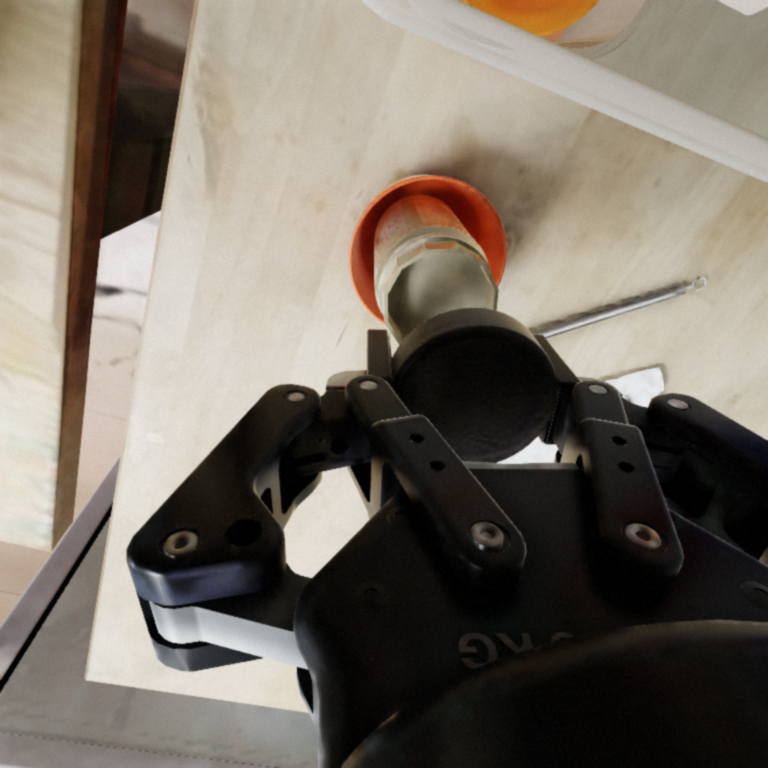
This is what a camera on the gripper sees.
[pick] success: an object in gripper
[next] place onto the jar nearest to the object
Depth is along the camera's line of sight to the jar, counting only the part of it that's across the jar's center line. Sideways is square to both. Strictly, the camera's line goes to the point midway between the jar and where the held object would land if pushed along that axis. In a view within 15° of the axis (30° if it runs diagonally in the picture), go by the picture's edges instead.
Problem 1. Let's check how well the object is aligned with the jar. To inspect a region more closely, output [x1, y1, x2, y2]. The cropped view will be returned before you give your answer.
[290, 190, 580, 480]
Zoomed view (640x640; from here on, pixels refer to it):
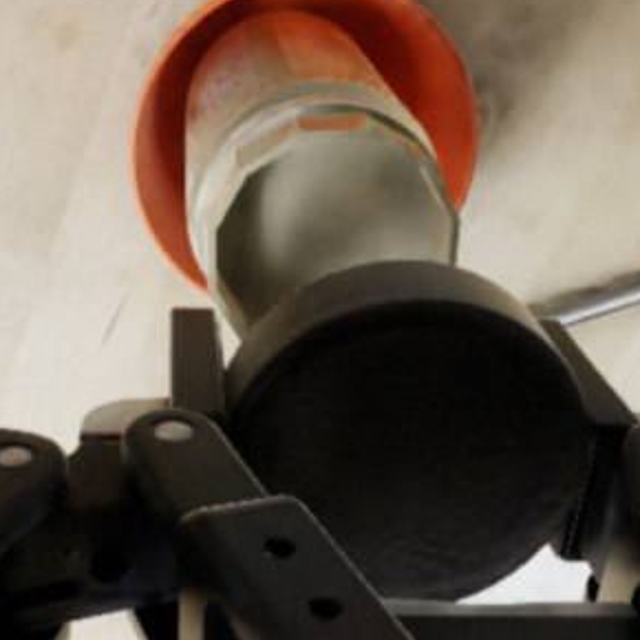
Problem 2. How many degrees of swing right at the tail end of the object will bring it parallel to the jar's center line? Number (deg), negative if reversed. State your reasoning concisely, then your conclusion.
Leading end at (384, 418)
10 mm back along its center line: (398, 455)
If it were straight, that would be at (399, 455)
The difference has a component of 0.9 px left
At about 7.58 px/mm, that's 0.9 / 7.58 = 0.1 mm
Its tail end leans asin(0.1 / 10) = 1° that way, so its leading end points right
Final answer: +1
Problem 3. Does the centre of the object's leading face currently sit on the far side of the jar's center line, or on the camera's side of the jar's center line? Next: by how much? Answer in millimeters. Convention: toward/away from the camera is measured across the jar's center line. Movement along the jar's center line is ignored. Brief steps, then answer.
Leading end at (384, 418), jar at (333, 255)
Gap along the axis ≈ 35.7 mm
Pushed straight on, it lands at (345, 316)
Its miss has a component of 60.4 px away from the camera
Scale that way ≈ 5.41 px/mm
Offset = 60.4 / 5.41 = 11.2 mm
Final answer: 11.2 mm to the far side
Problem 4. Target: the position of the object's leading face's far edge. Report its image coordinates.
(435, 544)
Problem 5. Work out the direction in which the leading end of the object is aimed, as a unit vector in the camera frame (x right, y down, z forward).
[-0.03, -0.50, 0.86]
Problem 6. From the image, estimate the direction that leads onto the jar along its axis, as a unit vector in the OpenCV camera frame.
[-0.04, -0.50, 0.87]
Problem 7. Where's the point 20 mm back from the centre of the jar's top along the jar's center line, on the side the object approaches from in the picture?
(352, 303)
